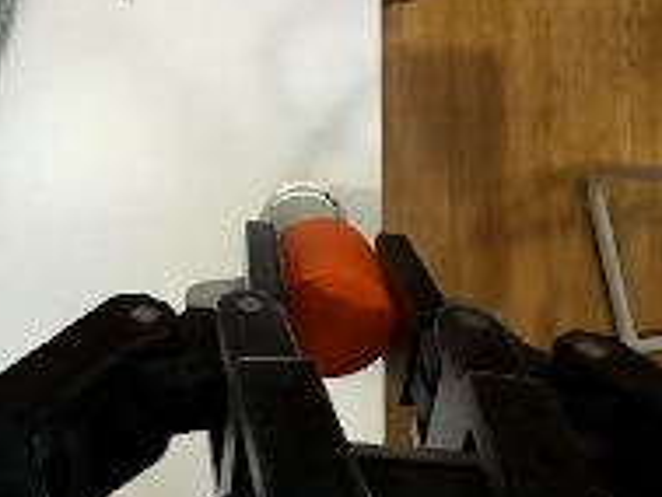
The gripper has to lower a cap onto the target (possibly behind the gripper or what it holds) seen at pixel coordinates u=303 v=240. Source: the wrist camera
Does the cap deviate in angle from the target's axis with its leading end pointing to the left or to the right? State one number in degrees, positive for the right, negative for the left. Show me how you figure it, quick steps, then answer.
Leading end at (318, 268)
20 mm back along its center line: (328, 313)
If it were straight, that would be at (321, 282)
The difference has a component of 7.0 px to the right
At about 4.66 px/mm, that's 7.0 / 4.66 = 1.5 mm
Its back end leans asin(1.5 / 20) = 4° that way, so its leading end points to the left
Final answer: -4

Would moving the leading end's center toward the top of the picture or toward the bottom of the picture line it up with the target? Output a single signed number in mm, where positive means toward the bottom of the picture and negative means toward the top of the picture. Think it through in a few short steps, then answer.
Leading end at (318, 268), target at (303, 240)
Gap along the axis ≈ 11.1 mm
Pushed straight on, it lands at (317, 261)
Its miss has a component of 21.2 px toward the bottom of the picture
Scale that way ≈ 3.84 px/mm
Offset = 21.2 / 3.84 = 5.5 mm
Final answer: -5.5

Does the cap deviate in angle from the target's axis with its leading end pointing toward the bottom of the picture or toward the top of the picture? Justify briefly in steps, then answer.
Leading end at (318, 268)
20 mm back along its center line: (328, 313)
If it were straight, that would be at (321, 282)
The difference has a component of 32.3 px toward the bottom of the picture
At about 4.62 px/mm, that's 32.3 / 4.62 = 7.0 mm
Its back end leans asin(7.0 / 20) = 20° that way, so its leading end points toward the top of the picture
Final answer: Up
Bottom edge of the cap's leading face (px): (316, 316)
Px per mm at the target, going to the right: 3.9
